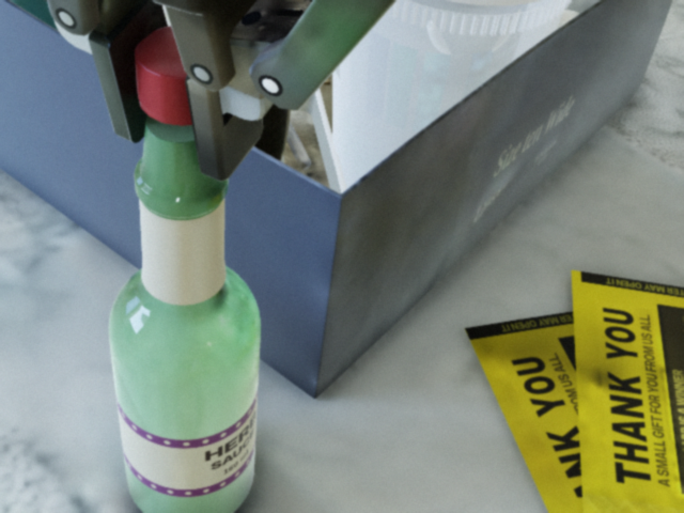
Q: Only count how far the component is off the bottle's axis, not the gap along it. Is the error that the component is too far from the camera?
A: Yes
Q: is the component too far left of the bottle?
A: no
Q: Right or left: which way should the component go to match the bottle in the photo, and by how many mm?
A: Left, 1.2 mm
